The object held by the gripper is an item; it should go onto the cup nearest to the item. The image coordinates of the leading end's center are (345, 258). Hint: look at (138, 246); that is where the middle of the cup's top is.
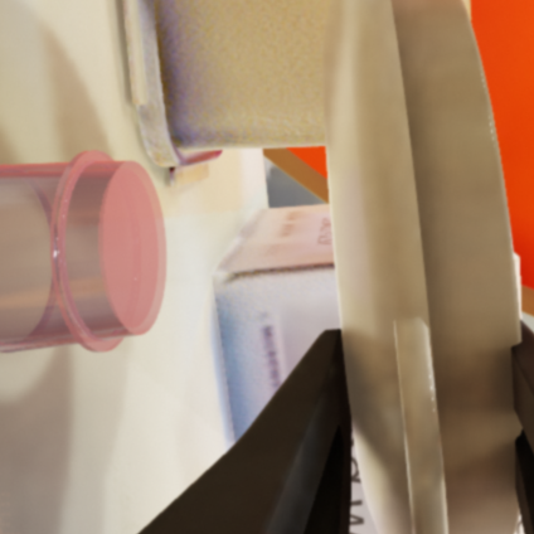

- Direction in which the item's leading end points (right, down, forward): [-0.99, 0.09, -0.05]
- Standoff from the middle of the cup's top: 47 mm
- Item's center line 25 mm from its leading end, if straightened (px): (452, 249)
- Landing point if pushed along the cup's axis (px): (139, 275)

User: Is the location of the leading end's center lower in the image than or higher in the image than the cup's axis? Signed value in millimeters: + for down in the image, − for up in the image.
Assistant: 7

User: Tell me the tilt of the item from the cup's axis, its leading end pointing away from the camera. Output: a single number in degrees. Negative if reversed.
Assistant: -1

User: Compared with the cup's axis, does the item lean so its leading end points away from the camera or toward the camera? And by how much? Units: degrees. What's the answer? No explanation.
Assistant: Toward, 1°

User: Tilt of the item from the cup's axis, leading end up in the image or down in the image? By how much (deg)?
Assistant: Down, 1°

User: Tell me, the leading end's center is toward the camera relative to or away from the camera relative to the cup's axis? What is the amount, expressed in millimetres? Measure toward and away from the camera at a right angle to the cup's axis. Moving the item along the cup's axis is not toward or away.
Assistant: Toward, 1 mm
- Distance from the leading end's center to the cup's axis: 7 mm
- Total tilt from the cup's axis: 1°
